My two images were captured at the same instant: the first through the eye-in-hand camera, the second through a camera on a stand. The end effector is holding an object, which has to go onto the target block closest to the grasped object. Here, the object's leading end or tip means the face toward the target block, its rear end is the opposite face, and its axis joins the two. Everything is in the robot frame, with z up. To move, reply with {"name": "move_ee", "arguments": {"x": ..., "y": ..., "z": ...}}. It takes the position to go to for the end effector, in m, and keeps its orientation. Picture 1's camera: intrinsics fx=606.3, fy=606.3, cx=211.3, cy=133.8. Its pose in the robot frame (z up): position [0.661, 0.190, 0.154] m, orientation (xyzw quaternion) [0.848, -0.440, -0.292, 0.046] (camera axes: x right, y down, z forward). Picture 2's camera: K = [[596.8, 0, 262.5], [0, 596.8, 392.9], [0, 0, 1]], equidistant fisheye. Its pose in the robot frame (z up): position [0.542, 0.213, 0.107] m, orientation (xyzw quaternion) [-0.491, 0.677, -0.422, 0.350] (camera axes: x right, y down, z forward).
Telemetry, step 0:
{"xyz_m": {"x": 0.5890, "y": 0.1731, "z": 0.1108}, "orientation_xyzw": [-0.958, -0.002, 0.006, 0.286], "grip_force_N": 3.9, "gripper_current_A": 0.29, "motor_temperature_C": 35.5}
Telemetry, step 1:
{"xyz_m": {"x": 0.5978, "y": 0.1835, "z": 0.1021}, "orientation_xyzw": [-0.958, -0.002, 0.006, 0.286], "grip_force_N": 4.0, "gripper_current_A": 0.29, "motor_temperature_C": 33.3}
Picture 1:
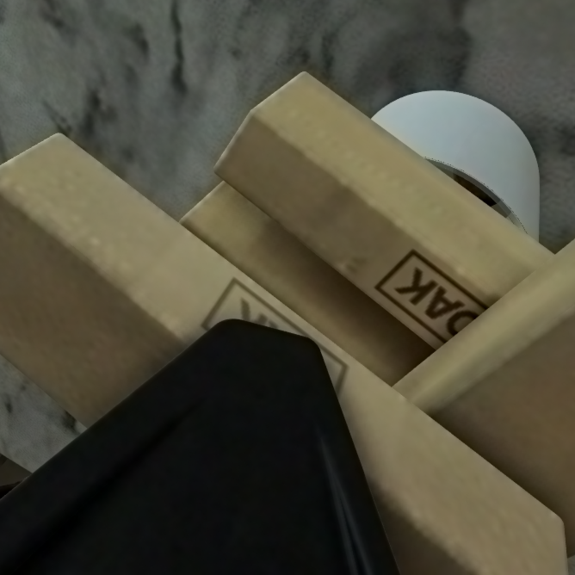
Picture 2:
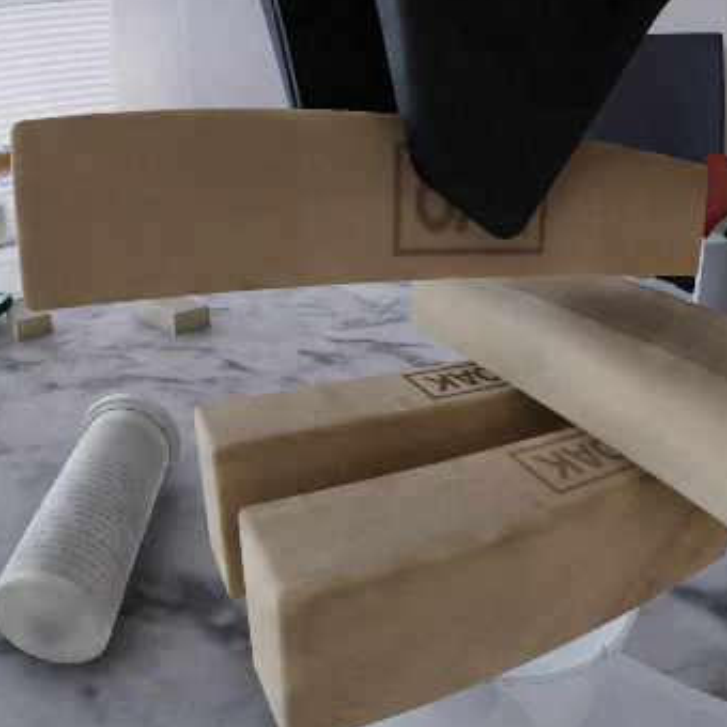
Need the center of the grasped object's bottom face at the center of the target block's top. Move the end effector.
{"name": "move_ee", "arguments": {"x": 0.6099, "y": 0.1837, "z": 0.0808}}

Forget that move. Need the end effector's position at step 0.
{"x": 0.5890, "y": 0.1731, "z": 0.1108}
